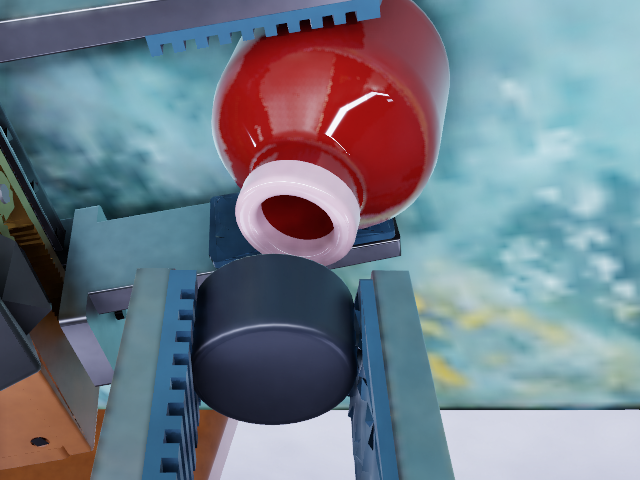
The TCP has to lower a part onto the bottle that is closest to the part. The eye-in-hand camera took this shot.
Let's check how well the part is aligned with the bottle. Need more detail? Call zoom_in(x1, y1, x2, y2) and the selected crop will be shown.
zoom_in(90, 130, 420, 460)
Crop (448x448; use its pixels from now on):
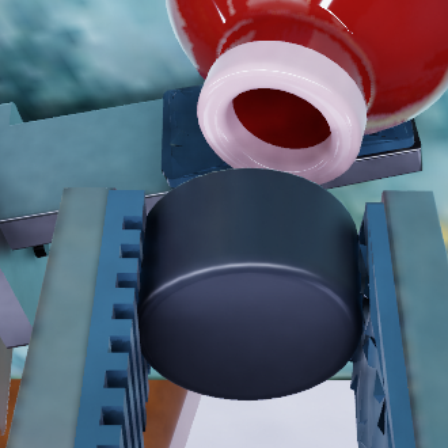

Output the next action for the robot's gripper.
Swing the part's tail end 12.8° to the left and 7.5° away from the viewer, pivoting on its leading end. Shift the part 1.2 mm to the left and 1.5 mm toward the viewer. Then push it straight on.
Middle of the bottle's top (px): [275, 133]
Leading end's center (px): [249, 244]
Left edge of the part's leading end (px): [140, 228]
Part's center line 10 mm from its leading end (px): [249, 311]
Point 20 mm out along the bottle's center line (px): [235, 254]
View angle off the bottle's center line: 47.7°
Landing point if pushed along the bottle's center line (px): [282, 143]
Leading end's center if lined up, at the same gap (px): [242, 234]
